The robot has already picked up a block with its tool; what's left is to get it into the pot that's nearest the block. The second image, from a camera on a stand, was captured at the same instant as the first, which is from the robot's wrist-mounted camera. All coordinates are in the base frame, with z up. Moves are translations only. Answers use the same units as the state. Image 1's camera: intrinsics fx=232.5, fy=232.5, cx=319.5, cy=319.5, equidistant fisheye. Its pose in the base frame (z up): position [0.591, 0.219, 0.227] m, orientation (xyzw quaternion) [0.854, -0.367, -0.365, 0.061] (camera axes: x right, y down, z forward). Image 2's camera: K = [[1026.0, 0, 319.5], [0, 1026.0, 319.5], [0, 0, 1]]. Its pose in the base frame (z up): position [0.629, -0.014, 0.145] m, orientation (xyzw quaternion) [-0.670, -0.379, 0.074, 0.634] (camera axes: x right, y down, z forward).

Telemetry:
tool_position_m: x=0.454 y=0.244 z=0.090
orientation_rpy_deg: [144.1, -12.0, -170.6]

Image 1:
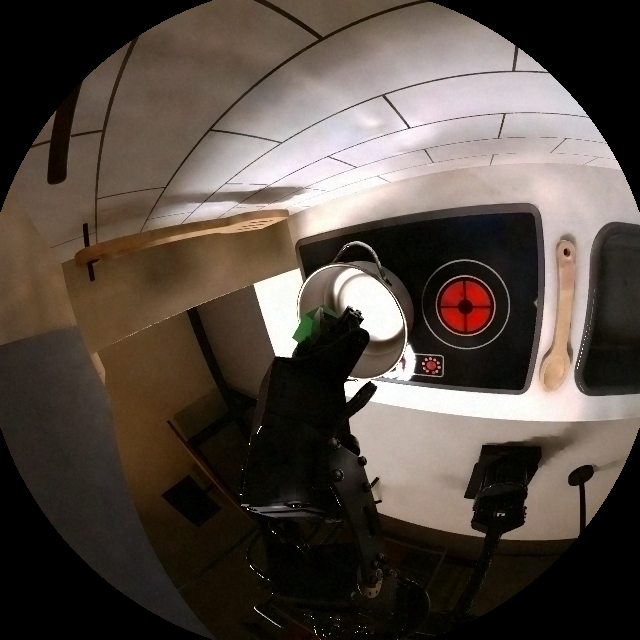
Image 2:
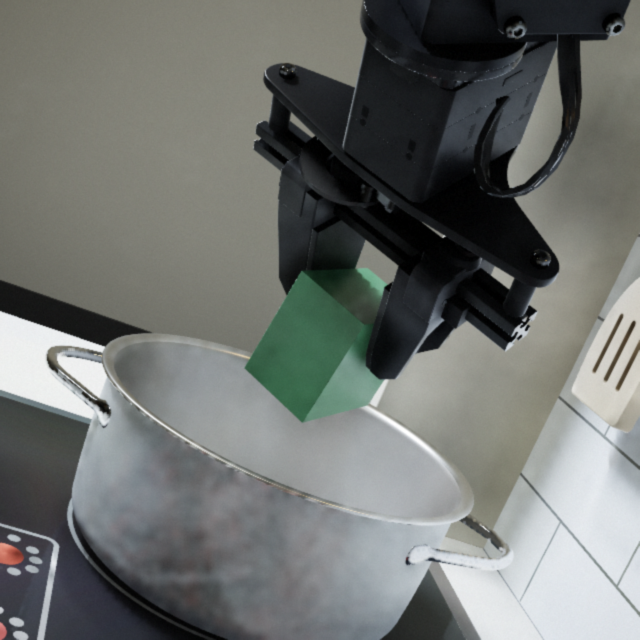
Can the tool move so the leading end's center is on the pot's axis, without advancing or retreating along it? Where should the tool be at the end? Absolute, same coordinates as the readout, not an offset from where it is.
x=0.458 y=0.237 z=0.090
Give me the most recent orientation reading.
[144.1, -12.0, -170.6]
